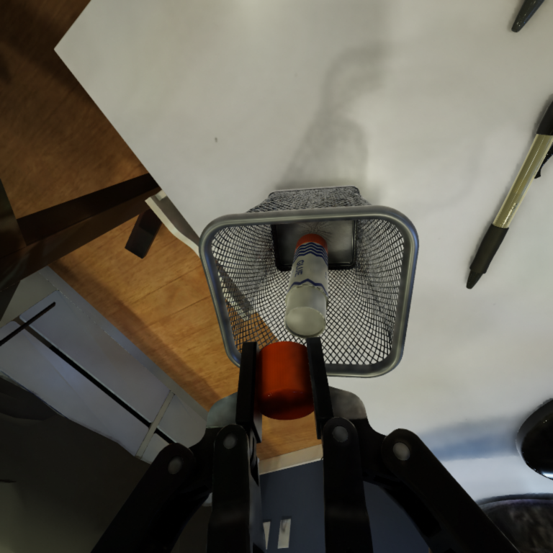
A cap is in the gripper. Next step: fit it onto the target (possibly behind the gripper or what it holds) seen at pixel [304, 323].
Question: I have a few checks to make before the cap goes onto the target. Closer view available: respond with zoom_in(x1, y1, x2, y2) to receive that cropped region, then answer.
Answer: zoom_in(230, 280, 380, 430)
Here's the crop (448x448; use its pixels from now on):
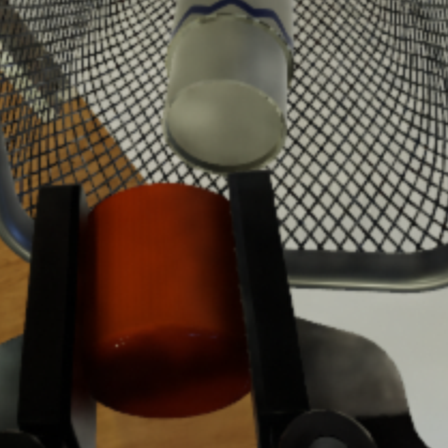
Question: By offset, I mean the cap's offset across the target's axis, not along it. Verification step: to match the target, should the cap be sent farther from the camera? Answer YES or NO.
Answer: NO
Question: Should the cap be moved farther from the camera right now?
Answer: No
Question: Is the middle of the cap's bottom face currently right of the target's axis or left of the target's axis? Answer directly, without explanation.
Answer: Left
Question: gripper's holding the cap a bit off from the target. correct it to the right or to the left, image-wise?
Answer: to the right
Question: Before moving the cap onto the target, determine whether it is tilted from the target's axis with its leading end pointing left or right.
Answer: Left
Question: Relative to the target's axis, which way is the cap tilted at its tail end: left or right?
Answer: Right
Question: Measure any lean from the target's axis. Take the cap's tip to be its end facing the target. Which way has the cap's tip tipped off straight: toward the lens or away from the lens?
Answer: Toward the lens, by 7.8°.
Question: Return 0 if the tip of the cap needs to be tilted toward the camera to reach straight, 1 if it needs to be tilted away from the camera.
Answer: 1
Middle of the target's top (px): (223, 129)
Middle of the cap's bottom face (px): (163, 232)
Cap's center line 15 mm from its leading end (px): (167, 318)
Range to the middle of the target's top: 16.0 cm
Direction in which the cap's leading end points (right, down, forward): [-0.02, -0.64, 0.77]
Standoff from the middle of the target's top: 24.5 mm
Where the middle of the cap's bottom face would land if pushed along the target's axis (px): (179, 135)
